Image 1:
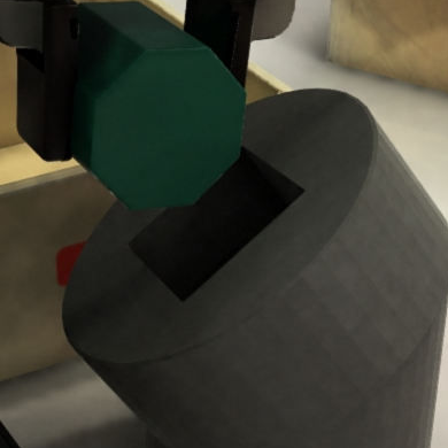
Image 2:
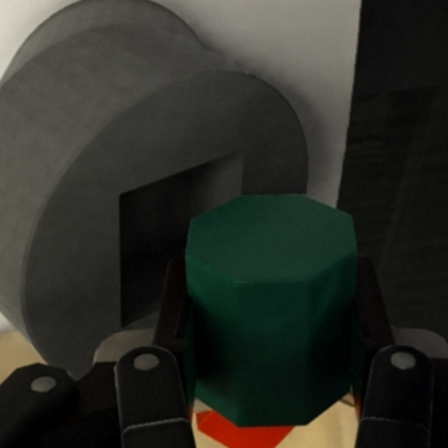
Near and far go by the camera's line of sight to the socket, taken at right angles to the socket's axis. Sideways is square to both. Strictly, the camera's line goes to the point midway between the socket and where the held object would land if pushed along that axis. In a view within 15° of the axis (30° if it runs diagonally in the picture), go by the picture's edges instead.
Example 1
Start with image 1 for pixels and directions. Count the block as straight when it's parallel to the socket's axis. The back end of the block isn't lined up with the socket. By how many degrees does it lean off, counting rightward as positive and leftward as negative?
-3°
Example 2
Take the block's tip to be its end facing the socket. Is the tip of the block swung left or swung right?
It's swung right.
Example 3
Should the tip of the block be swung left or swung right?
It should be swung left.
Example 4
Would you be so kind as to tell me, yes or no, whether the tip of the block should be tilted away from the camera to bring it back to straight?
No
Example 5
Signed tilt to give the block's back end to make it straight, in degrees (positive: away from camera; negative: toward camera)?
+7°
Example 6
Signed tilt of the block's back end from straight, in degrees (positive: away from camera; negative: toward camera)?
-7°
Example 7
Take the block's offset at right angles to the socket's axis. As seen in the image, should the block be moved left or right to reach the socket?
Left
